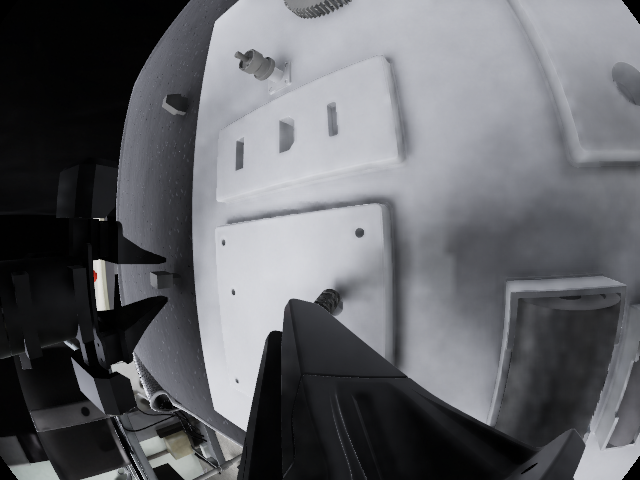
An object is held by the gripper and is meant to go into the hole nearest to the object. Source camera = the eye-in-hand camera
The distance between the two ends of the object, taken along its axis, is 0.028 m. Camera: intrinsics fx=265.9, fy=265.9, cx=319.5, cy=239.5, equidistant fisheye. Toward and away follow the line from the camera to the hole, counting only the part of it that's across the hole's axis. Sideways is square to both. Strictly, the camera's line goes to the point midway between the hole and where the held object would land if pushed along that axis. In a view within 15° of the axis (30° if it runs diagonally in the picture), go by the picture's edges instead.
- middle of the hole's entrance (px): (333, 305)
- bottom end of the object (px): (330, 297)
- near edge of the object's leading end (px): (339, 293)
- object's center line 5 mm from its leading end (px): (326, 303)
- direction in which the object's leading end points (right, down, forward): [0.34, -0.24, 0.91]
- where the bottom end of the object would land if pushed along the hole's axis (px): (335, 296)
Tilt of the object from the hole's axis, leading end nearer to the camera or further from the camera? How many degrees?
9 degrees further
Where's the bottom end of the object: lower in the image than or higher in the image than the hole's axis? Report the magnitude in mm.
3 mm higher
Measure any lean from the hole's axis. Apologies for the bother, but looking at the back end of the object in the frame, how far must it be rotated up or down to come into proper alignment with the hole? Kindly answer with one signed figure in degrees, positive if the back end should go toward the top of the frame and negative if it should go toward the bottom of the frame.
+18°
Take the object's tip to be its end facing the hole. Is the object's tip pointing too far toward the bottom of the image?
No
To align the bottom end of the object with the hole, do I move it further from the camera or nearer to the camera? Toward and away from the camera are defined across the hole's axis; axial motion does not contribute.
further
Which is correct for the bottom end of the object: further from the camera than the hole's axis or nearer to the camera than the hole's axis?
nearer
